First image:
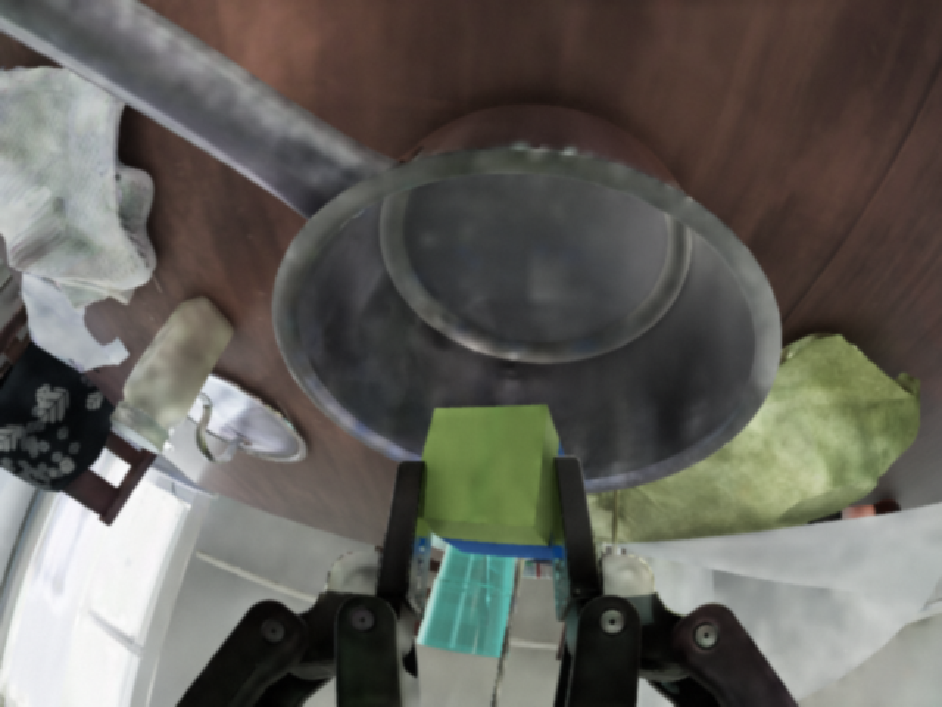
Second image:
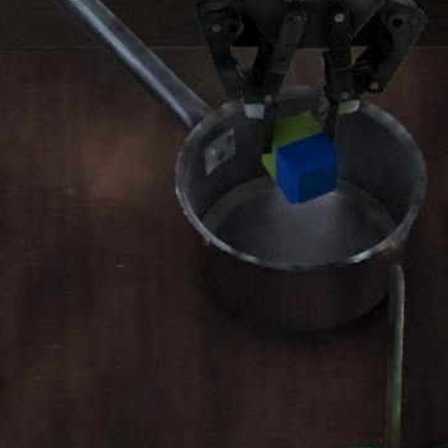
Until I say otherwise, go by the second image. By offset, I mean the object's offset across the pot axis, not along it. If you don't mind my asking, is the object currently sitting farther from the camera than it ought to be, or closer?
closer
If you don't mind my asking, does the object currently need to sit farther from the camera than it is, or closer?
farther
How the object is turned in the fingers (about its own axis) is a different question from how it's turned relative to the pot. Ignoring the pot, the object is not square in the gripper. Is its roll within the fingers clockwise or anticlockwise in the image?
Anticlockwise
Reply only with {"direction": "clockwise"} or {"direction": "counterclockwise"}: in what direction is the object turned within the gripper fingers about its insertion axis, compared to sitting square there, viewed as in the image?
{"direction": "counterclockwise"}
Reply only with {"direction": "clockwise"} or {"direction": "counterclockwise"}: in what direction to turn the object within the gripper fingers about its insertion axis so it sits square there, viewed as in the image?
{"direction": "clockwise"}
